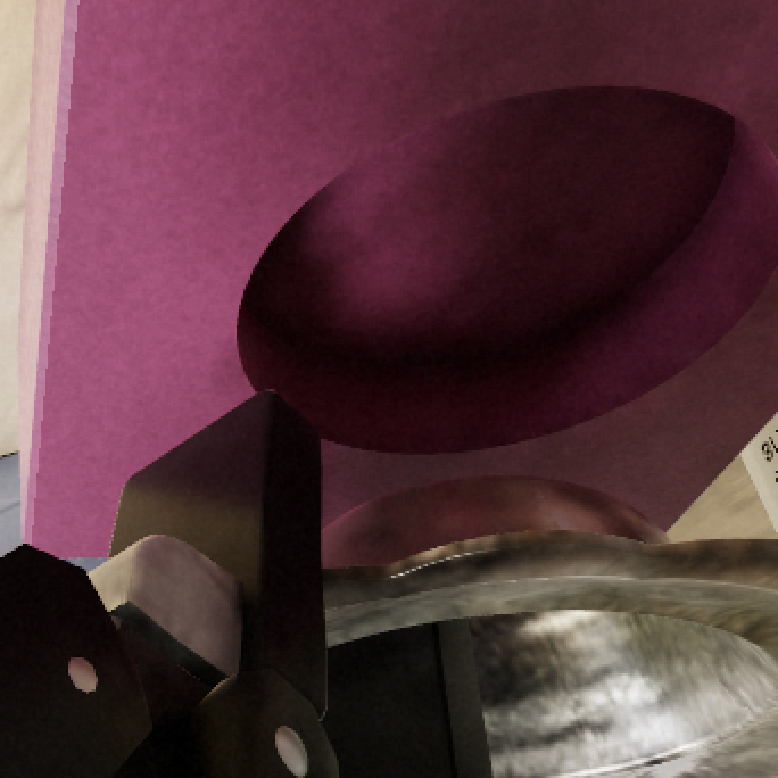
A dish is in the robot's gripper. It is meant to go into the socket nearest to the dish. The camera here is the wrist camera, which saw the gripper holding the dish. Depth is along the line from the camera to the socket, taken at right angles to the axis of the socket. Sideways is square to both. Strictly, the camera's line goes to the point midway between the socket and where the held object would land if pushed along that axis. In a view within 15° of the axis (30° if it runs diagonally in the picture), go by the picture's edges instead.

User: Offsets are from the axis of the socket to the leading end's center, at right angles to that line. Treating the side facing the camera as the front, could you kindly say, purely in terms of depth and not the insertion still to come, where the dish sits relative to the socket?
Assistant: Behind it

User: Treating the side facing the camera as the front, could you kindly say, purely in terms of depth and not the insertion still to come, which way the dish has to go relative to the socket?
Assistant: Toward the front

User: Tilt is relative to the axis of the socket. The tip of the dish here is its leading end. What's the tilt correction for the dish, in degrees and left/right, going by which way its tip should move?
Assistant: 7° left

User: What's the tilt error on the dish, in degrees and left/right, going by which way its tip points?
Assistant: 7° right
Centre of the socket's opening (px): (507,304)
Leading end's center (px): (466,543)
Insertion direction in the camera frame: [-0.11, -0.78, 0.61]
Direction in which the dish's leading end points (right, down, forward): [-0.01, -0.81, 0.58]
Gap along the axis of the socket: 12.6 mm
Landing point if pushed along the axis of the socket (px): (442,460)
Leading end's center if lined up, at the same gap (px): (540,394)
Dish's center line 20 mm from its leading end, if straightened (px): (511,695)
